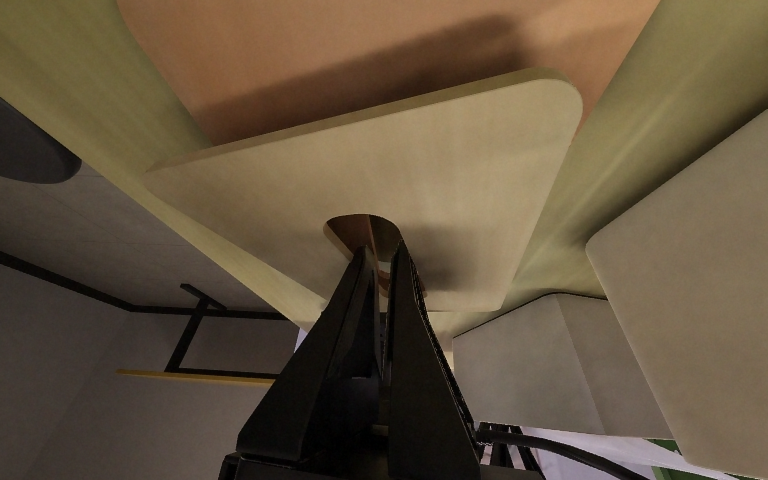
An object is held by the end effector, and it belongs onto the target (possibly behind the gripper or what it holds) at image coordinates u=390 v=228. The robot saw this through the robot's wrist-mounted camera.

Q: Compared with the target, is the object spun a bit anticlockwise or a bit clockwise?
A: anticlockwise
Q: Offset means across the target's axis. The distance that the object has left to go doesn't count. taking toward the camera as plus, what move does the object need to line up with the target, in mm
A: +12.2 mm
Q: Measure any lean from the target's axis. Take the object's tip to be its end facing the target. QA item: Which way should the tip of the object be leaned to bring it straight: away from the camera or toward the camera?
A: The tip should be leaned 5° away from the camera.
